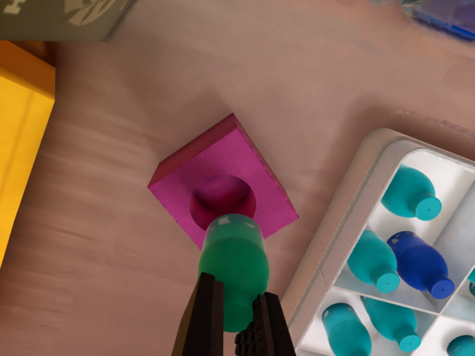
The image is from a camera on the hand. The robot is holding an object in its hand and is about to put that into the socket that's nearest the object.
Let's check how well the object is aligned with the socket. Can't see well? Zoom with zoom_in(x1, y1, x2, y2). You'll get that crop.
zoom_in(80, 96, 340, 356)
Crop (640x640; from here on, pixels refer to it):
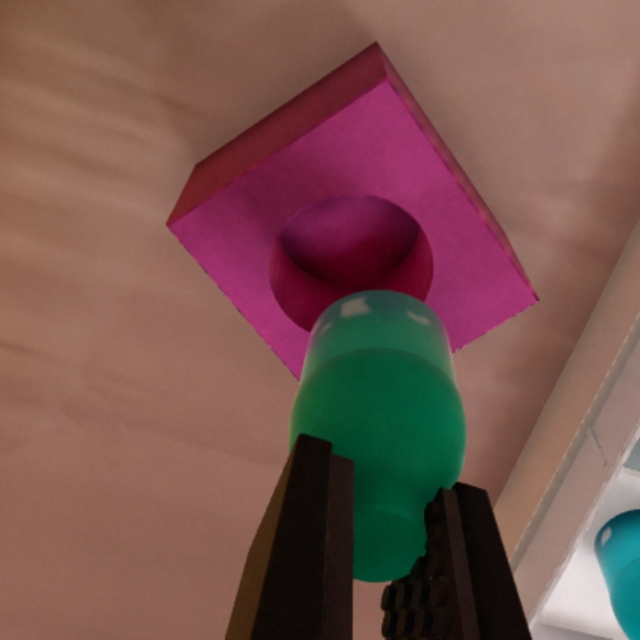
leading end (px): (379, 346)
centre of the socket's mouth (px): (351, 270)
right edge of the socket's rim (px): (433, 263)
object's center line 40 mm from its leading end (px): (375, 542)
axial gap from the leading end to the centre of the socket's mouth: 22 mm
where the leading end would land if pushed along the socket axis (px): (372, 287)

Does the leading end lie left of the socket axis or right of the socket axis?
right

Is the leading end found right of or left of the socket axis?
right

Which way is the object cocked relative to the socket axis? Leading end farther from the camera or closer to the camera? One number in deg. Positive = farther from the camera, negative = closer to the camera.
-5

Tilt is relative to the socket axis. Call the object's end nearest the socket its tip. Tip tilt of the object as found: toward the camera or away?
As found, the tip is tilted 5° toward the camera.

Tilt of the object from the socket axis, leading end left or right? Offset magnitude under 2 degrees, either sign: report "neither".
right

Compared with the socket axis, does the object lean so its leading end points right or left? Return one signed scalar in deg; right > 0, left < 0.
4

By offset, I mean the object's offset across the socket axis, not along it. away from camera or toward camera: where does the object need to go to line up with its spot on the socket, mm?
toward camera, 4 mm
